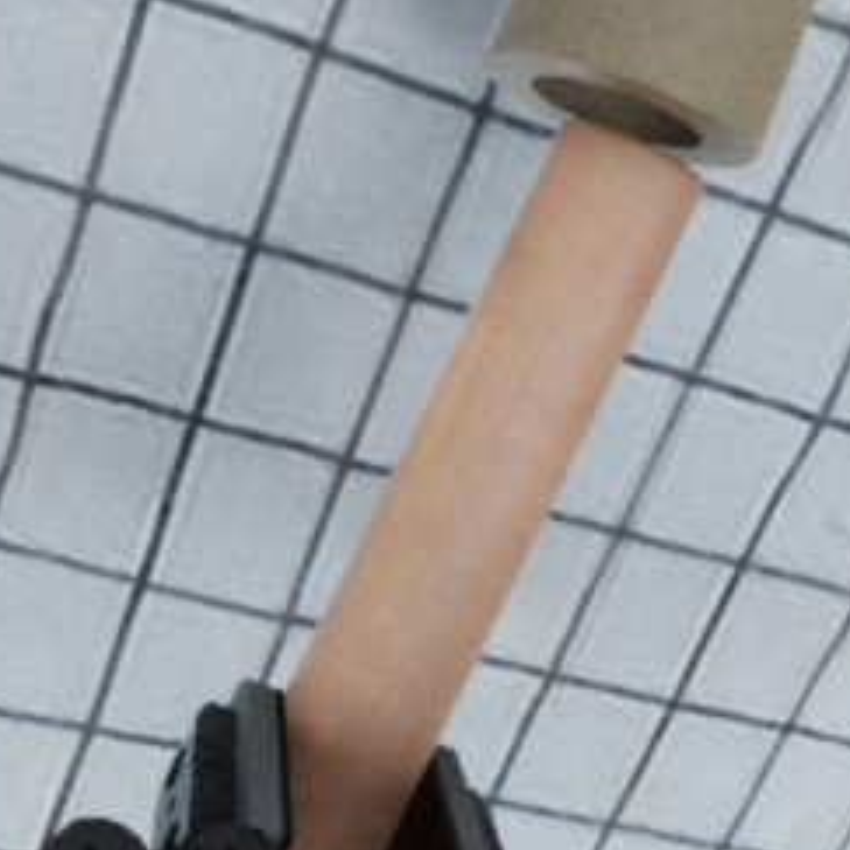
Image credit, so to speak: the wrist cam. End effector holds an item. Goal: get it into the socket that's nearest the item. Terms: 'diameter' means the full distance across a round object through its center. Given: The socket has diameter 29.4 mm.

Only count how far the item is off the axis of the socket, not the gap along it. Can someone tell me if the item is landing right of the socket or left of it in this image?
It's landing right of it.

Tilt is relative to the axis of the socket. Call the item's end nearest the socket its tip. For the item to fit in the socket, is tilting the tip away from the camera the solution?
Yes

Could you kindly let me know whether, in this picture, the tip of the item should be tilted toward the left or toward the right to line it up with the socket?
The tip should be tilted toward the left.

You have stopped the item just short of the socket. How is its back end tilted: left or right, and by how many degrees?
Left, 5°

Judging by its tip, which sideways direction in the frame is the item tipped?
Right
